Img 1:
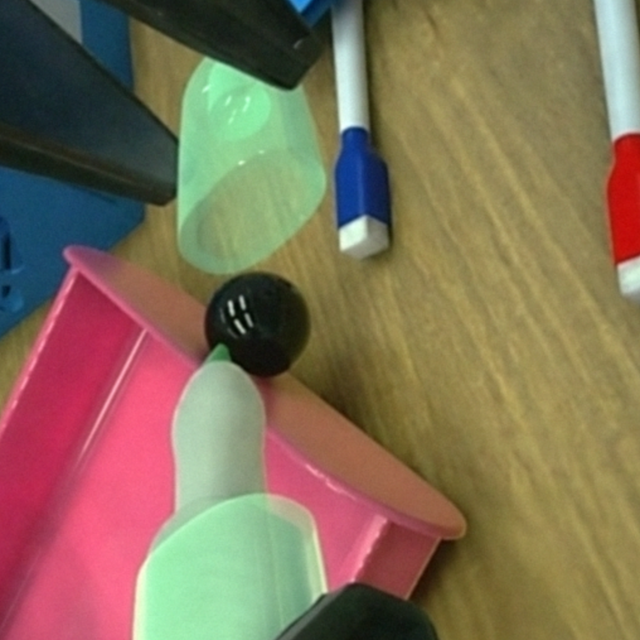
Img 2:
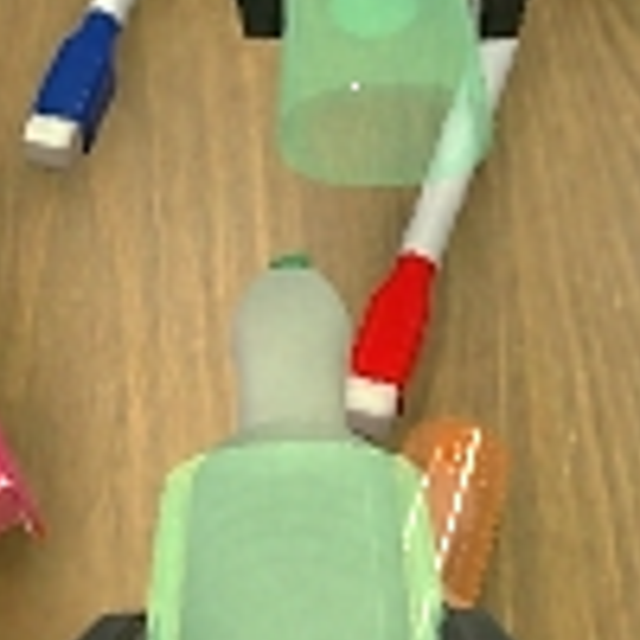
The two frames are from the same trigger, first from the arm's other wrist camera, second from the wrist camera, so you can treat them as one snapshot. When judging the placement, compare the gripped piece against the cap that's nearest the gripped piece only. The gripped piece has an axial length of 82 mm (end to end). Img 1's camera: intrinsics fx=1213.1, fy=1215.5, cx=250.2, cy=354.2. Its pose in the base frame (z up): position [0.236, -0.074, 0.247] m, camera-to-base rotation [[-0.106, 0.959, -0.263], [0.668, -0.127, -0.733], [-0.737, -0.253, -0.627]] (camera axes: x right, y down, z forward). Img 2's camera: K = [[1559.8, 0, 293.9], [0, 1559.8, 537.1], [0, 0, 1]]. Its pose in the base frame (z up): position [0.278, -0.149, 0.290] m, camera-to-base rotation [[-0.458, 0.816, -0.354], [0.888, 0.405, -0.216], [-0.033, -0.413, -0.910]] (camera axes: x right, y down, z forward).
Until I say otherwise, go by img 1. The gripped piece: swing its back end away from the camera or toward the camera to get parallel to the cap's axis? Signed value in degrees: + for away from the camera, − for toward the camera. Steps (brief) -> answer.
If it were straight, the gripped piece would be seen about 46° from end-on
It's seen about 45° from end-on
Its back end leans 46 - 45 = 1° toward the camera, so its leading end points away from the camera
Final answer: 1
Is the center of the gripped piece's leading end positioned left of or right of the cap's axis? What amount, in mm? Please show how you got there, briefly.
Leading end at (214, 352), cap at (251, 214)
Gap along the axis ≈ 17.6 mm
Pushed straight in, it lands at (208, 267)
Its miss has a component of 47.7 px left
Scale that way ≈ 6.93 px/mm
Offset = 47.7 / 6.93 = 6.9 mm
Final answer: Left, 6.9 mm
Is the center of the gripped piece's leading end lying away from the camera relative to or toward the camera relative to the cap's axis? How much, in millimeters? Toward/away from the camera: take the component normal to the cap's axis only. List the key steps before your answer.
Img 1: leading end at (214, 352), cap at (251, 214)
Img 2: leading end at (290, 254), cap at (385, 137)
Let g be the gap along the axis, d the offset away from img 1's camera, and s the offset to the right in img 1
s ≈ -6.9 mm
In img 1 it looks 18.0 mm out along the axis: 0.63 g + 0.77 d + 0.02 s = 18.0
In img 2 it looks -11.4 mm across the axis (right is positive): -0.78 d + 0.63 s = -11.4
Solving: g = 17.7 mm, d = 9.0 mm
Final answer: Away, 9.0 mm
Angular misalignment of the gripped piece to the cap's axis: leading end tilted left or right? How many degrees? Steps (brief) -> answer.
Leading end at (214, 352)
30 mm back along its center line: (222, 530)
If it were straight, that would be at (227, 531)
The difference has a component of 4.8 px left
At about 8.37 px/mm, that's 4.8 / 8.37 = 0.6 mm
Its back end leans asin(0.6 / 30) = 1° that way, so its leading end points right
Final answer: Right, 1°
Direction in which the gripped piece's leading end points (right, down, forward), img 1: [-0.05, -0.71, 0.70]
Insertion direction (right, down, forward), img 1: [-0.07, -0.71, 0.70]
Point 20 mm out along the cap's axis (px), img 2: (395, 258)
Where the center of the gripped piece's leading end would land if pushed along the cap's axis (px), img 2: (287, 149)
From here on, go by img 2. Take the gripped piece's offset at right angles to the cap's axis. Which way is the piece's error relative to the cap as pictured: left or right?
Left
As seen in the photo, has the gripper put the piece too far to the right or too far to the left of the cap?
It has put it too far to the left.
